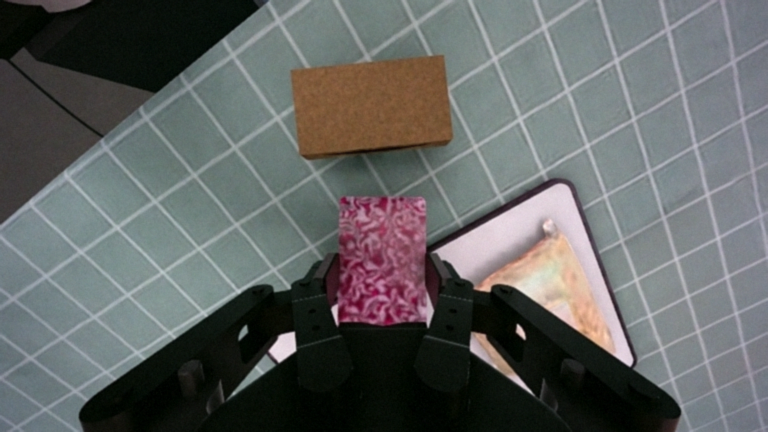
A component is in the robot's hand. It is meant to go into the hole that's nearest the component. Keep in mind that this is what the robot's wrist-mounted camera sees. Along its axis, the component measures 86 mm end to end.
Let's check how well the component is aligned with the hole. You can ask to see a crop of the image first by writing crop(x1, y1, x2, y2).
crop(260, 60, 540, 340)
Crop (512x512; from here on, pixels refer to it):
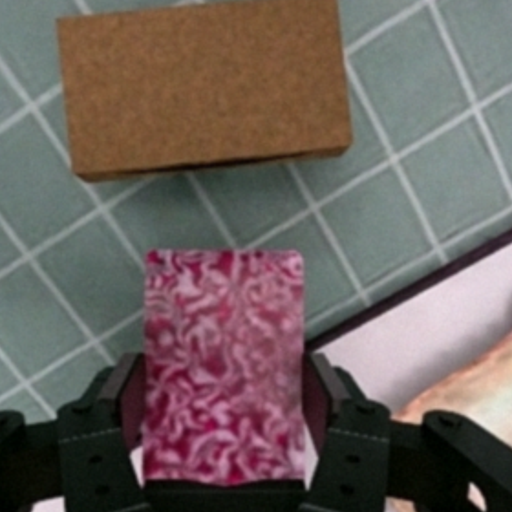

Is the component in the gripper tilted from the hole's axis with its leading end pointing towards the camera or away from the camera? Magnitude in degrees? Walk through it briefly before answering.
If it were straight, the component would be seen about 85° from end-on
It's seen about 81° from end-on
Its tail end leans 85 - 81 = 4° towards the camera, so its leading end points away from the camera
So: Away, 4 degrees

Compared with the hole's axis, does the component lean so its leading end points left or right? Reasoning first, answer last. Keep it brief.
Leading end at (224, 250)
50 mm back along its center line: (223, 390)
If it were straight, that would be at (239, 388)
The difference has a component of 15.6 px left
At about 2.81 px/mm, that's 15.6 / 2.81 = 5.6 mm
Its tail end leans asin(5.6 / 50) = 6° that way, so its leading end points right
So: Right

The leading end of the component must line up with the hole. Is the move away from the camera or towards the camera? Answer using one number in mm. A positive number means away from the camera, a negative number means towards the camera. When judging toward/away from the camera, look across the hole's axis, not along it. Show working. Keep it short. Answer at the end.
Leading end at (224, 250), hole at (214, 165)
Gap along the axis ≈ 24.8 mm
Pushed straight in, it lands at (216, 181)
Its miss has a component of 16.8 px away from the camera
Scale that way ≈ 0.79 px/mm
Offset = 16.8 / 0.79 = 21.3 mm
So: -21.3

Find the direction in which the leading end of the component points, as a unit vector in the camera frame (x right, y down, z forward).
[0.00, -1.00, 0.09]
